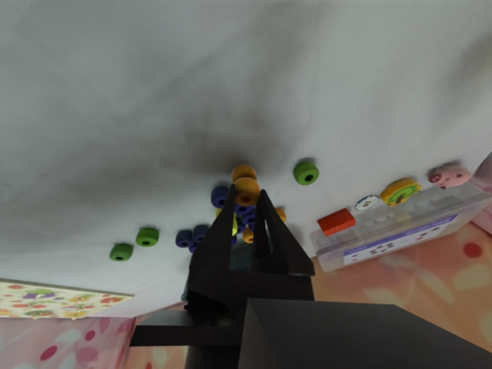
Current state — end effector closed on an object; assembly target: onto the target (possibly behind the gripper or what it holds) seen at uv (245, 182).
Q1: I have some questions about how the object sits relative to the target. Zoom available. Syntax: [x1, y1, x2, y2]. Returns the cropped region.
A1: [180, 150, 280, 250]
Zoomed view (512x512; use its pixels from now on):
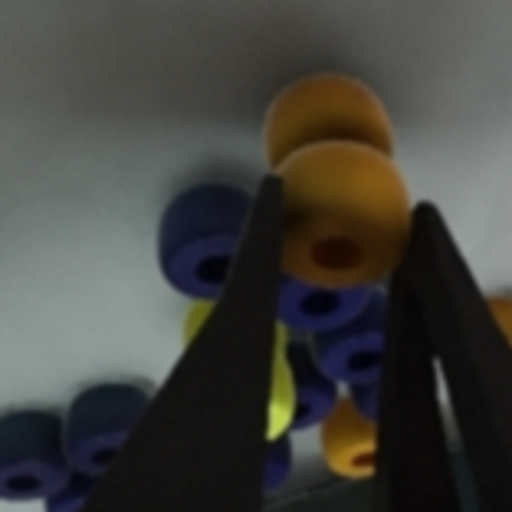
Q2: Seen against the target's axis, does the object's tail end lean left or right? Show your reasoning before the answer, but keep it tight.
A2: Leading end at (338, 180)
10 mm back along its center line: (337, 219)
If it were straight, that would be at (346, 215)
The difference has a component of 9.4 px left
At about 5.12 px/mm, that's 9.4 / 5.12 = 1.8 mm
Its tail end leans asin(1.8 / 10) = 10° that way, so its leading end points right
Final answer: left
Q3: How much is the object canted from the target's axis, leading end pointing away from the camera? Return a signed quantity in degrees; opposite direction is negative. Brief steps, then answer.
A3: Leading end at (338, 180)
10 mm back along its center line: (337, 219)
If it were straight, that would be at (346, 215)
The difference has a component of 2.2 px away from the camera
At about 3.5 px/mm, that's 2.2 / 3.5 = 0.6 mm
Its tail end leans asin(0.6 / 10) = 3° that way, so its leading end points toward the camera
Final answer: -3
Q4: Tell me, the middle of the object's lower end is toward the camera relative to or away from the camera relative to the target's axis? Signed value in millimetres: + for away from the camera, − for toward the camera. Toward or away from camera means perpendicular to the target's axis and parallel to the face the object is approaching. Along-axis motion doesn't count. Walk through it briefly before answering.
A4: Leading end at (338, 180), target at (334, 169)
Gap along the axis ≈ 8.3 mm
Pushed straight on, it lands at (331, 154)
Its miss has a component of 15.3 px toward the camera
Scale that way ≈ 3.43 px/mm
Offset = 15.3 / 3.43 = 4.5 mm
Final answer: -4.5
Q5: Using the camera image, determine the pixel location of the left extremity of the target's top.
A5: (277, 182)
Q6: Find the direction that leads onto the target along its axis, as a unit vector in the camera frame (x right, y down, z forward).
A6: [-0.16, -0.68, 0.72]
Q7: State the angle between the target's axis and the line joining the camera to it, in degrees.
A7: 43
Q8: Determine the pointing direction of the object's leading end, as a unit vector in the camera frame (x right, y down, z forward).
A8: [0.01, -0.75, 0.66]
